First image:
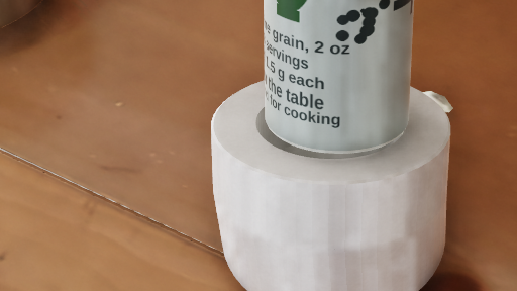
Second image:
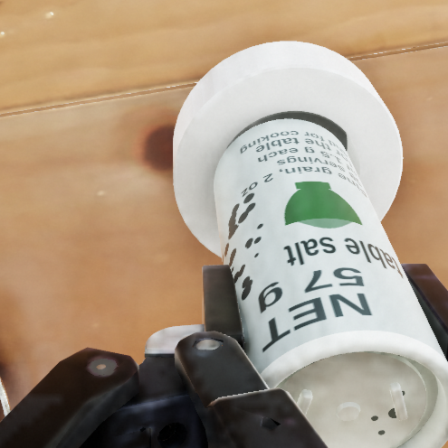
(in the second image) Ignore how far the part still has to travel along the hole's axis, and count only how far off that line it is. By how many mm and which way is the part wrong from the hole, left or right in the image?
2.0 mm left
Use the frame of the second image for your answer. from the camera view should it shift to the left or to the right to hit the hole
to the right
